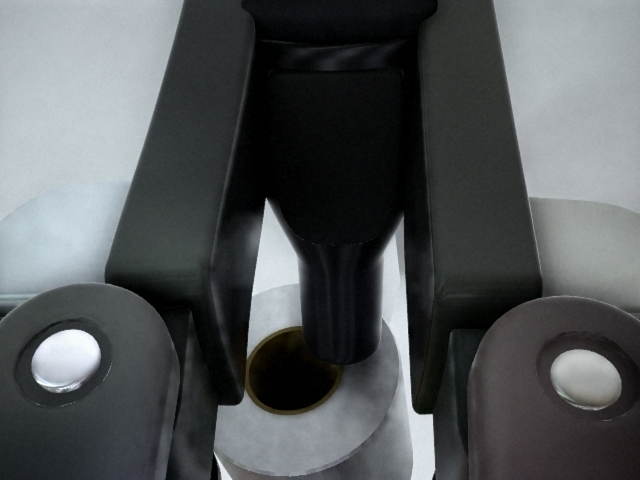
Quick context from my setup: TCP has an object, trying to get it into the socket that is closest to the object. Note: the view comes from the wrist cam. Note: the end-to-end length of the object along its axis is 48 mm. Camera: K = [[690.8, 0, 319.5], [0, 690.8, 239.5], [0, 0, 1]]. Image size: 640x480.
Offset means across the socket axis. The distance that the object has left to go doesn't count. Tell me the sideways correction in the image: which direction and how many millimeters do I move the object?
Left, 7.8 mm

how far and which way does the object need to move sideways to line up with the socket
7.8 mm left

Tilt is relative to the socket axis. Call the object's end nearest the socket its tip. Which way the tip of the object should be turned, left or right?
It should be turned to the right.

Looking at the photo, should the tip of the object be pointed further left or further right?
It should be pointed further right.

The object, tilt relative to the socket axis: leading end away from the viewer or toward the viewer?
toward

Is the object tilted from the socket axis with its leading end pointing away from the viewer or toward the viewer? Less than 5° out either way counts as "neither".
toward

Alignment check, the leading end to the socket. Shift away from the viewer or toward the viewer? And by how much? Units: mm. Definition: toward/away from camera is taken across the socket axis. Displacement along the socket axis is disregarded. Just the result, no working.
toward, 0.6 mm
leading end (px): [342, 336]
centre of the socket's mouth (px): [293, 368]
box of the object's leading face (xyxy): [303, 309, 380, 367]
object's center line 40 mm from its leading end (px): [338, 70]
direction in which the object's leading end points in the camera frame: [0.03, 0.76, 0.65]
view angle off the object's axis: 41.5°
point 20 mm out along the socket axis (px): [262, 285]
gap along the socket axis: 3.2 mm
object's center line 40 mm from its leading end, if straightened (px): [287, 112]
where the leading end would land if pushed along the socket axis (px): [344, 348]
